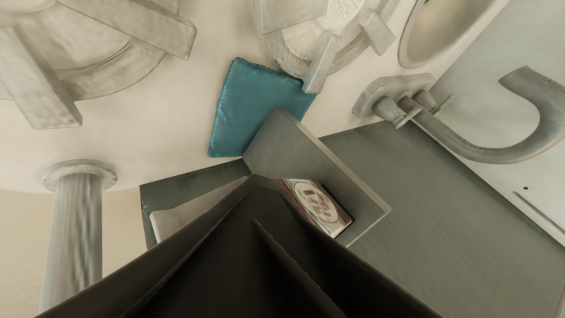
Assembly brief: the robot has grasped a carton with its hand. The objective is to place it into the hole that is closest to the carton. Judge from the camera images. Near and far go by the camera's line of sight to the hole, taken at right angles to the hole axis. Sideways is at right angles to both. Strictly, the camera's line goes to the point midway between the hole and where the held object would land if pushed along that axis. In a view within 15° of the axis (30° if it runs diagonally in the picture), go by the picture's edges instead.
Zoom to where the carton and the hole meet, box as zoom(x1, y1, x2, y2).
zoom(260, 160, 380, 280)
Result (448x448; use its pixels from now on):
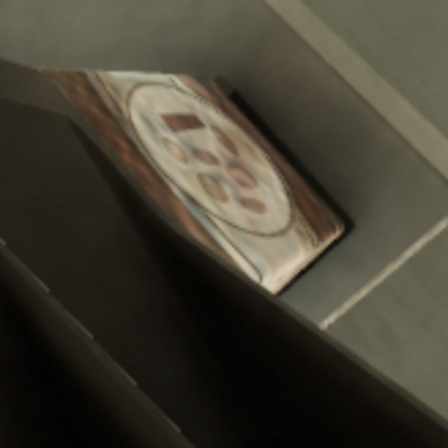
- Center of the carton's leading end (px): (205, 210)
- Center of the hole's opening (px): (220, 207)
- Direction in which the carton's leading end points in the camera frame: [0.56, 0.11, 0.82]
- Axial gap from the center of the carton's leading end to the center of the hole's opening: 6.5 mm
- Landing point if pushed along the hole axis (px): (221, 206)

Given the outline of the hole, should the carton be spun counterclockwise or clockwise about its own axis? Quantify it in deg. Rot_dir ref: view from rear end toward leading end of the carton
Clockwise, 0.5°

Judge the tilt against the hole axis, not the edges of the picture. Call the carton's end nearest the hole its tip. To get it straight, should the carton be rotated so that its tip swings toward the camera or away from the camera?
Toward the camera

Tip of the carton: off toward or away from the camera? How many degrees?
Away, 4.8°

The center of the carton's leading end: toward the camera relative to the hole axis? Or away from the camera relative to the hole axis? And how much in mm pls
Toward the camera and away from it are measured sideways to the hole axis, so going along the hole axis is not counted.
Toward, 0.3 mm

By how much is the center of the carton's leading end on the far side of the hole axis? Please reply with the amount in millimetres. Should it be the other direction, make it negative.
-0.3
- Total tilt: 4.9°
